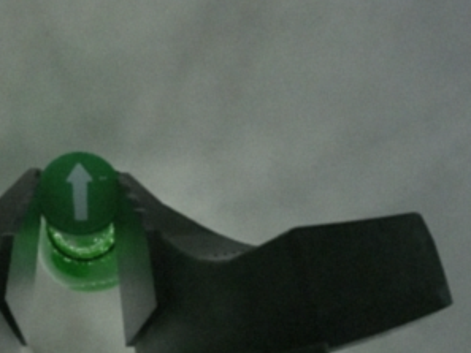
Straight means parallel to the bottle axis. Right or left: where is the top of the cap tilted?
right

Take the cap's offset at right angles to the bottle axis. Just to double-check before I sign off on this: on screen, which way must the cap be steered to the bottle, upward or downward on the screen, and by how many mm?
Downward, 7.3 mm

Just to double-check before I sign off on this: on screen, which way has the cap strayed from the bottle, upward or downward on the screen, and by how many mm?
Upward, 7.3 mm

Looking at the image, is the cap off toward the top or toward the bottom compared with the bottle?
It's off toward the top of the image.

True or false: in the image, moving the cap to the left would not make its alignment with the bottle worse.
False

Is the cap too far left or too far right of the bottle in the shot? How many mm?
Left, 1.0 mm
